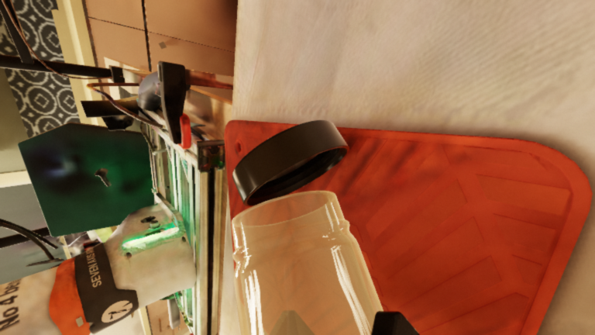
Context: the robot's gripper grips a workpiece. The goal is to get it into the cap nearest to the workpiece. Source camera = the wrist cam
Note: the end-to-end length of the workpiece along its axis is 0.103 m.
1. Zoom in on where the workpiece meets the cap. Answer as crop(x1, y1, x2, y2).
crop(150, 75, 410, 335)
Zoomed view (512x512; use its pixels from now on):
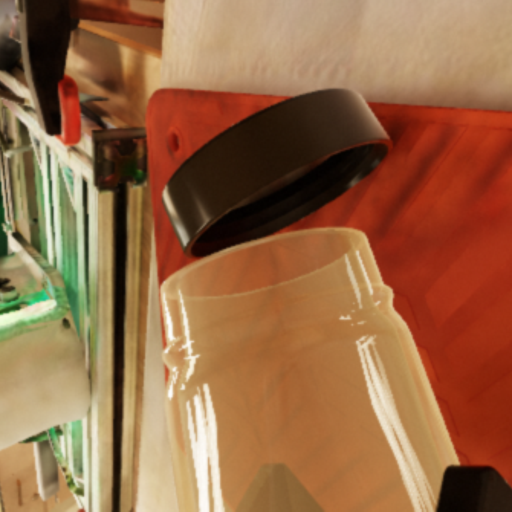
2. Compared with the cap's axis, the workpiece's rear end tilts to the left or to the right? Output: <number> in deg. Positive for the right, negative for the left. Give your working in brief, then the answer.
Leading end at (267, 268)
30 mm back along its center line: (305, 424)
If it were straight, that would be at (336, 405)
The difference has a component of 33.4 px to the left
At about 5.3 px/mm, that's 33.4 / 5.3 = 6.3 mm
Its rear end leans asin(6.3 / 30) = 12° that way, so its leading end points to the right
Final answer: -12
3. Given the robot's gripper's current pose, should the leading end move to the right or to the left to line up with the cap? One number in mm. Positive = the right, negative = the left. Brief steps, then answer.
Leading end at (267, 268), cap at (292, 204)
Gap along the axis ≈ 9.3 mm
Pushed straight in, it lands at (248, 231)
Its miss has a component of 51.4 px to the left
Scale that way ≈ 4.57 px/mm
Offset = 51.4 / 4.57 = 11.2 mm
Final answer: 11.2
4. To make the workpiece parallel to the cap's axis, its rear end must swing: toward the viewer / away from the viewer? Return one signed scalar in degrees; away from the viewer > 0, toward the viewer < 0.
10
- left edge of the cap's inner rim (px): (194, 256)
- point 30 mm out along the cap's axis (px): (363, 334)
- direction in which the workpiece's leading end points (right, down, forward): [-0.26, -0.87, 0.41]
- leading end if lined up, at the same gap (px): (313, 242)
